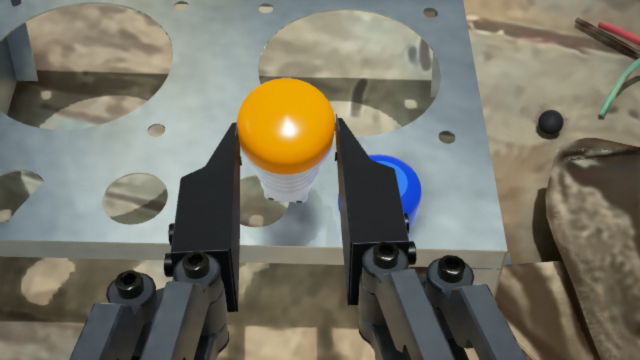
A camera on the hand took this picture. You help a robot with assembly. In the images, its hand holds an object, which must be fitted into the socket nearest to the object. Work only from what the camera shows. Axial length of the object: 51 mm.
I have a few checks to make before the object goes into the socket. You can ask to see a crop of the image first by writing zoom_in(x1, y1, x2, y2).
zoom_in(170, 20, 400, 250)
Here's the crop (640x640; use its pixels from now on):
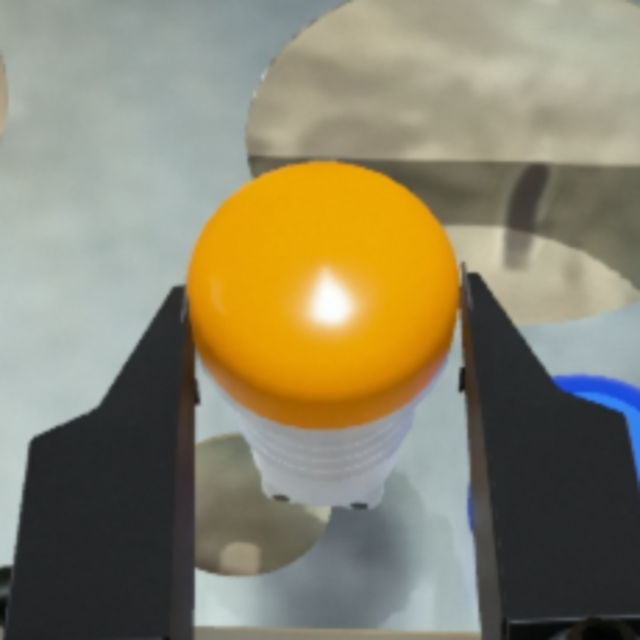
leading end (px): [326, 466]
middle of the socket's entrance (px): [242, 502]
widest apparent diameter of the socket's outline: 178 px
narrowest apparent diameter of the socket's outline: 144 px
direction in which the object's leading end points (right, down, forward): [-0.04, 0.40, 0.91]
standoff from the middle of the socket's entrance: 3.1 mm
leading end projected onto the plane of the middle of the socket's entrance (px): [326, 481]
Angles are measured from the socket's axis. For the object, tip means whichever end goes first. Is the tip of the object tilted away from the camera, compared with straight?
Yes
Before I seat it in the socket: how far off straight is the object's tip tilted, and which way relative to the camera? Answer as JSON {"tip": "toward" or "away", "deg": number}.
{"tip": "away", "deg": 14}
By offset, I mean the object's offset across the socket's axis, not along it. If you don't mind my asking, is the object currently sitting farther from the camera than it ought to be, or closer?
farther
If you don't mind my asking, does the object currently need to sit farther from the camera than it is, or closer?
closer
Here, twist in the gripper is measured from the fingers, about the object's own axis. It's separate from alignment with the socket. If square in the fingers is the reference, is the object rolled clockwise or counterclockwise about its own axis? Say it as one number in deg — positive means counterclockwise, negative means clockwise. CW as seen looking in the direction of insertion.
-8
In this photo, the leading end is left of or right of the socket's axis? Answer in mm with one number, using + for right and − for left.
10.3
